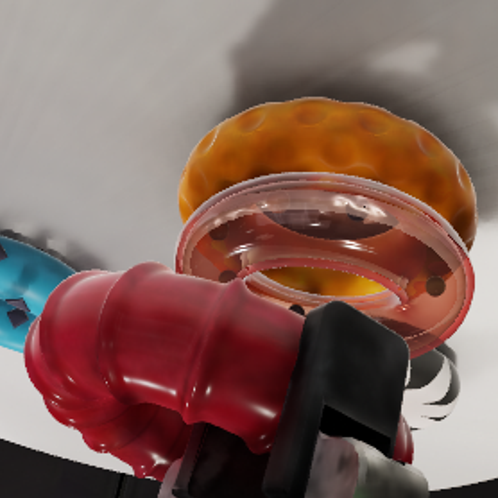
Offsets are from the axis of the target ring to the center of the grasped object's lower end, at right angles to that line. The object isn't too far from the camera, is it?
No, it isn't.
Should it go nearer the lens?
No
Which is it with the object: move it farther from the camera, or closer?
Move it farther from the camera, 3 mm.
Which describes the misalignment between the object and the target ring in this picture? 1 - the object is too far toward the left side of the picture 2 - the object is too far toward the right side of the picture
1
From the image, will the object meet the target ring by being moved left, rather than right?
No
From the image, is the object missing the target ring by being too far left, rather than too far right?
Yes
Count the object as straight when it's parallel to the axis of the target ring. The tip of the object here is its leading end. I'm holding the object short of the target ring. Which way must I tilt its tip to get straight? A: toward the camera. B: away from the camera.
A
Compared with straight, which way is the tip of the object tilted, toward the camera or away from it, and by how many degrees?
Away from the camera, 5°
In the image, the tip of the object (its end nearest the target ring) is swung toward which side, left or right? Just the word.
right
